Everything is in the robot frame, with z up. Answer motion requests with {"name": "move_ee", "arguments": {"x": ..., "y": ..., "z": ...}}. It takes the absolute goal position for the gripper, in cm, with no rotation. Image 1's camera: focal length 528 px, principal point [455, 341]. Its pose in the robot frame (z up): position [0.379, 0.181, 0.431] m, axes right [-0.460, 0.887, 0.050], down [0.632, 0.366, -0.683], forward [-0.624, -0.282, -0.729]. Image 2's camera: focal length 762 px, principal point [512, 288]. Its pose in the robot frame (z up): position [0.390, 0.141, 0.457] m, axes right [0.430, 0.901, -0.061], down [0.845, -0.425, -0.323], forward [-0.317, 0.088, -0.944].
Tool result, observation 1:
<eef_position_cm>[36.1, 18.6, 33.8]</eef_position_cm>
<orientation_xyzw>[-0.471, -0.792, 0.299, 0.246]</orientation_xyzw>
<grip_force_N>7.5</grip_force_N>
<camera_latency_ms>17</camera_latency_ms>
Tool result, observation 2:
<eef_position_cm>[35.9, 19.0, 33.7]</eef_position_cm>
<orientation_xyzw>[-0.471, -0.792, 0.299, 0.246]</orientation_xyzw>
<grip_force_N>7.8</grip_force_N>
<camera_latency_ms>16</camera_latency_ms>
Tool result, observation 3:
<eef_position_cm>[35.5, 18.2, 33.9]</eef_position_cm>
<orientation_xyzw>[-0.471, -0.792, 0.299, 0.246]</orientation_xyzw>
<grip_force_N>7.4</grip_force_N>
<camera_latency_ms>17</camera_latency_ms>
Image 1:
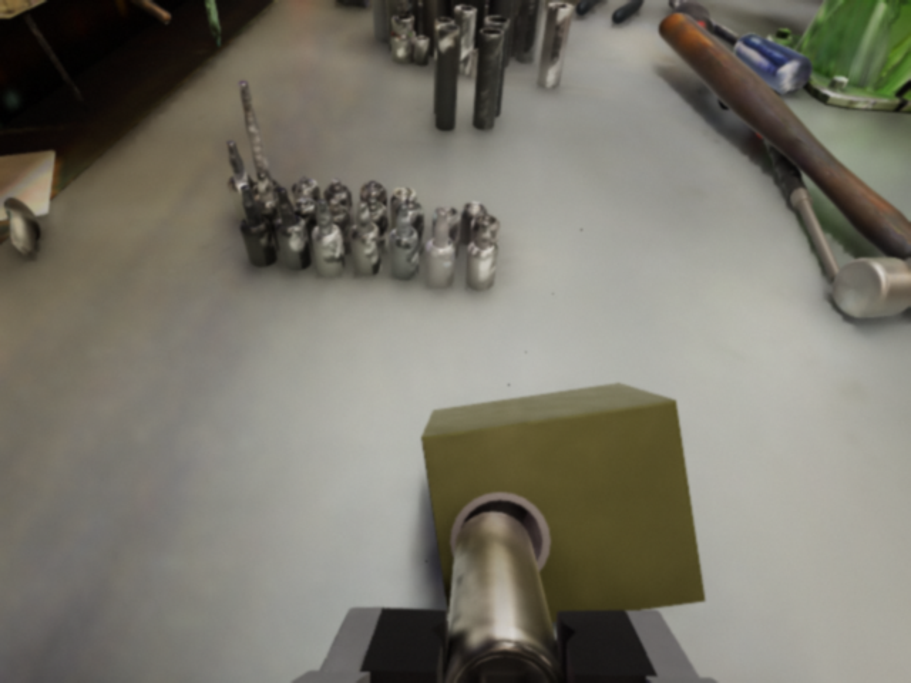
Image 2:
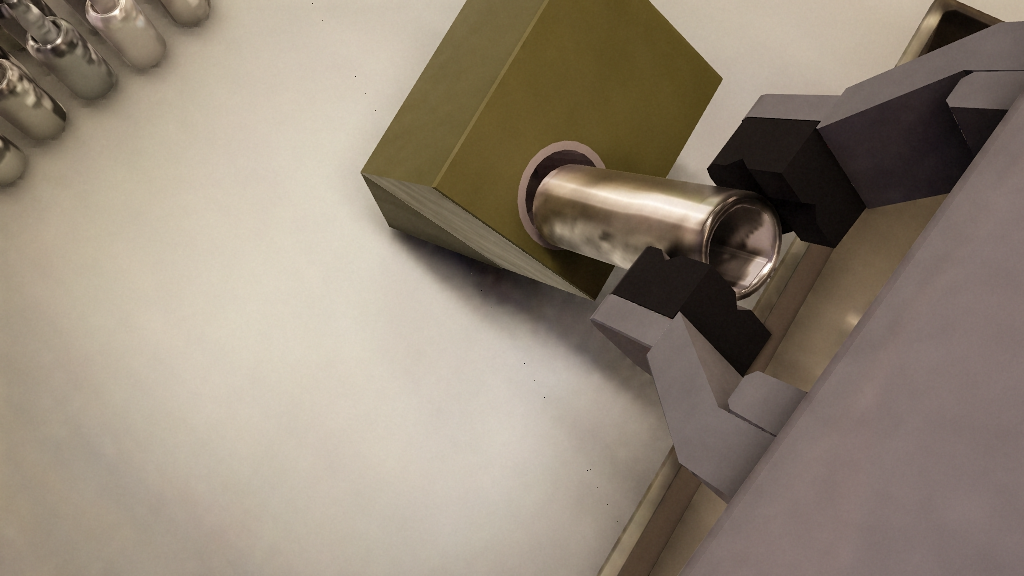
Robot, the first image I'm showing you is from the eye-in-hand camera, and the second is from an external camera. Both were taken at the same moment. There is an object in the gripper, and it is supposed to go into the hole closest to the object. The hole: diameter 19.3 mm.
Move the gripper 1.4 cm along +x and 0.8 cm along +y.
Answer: {"name": "move_ee", "arguments": {"x": 36.9, "y": 19.0, "z": 33.9}}

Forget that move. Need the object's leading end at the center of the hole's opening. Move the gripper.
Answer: {"name": "move_ee", "arguments": {"x": 35.3, "y": 18.3, "z": 33.8}}

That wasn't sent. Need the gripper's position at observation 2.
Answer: [35.9, 19.0, 33.7]
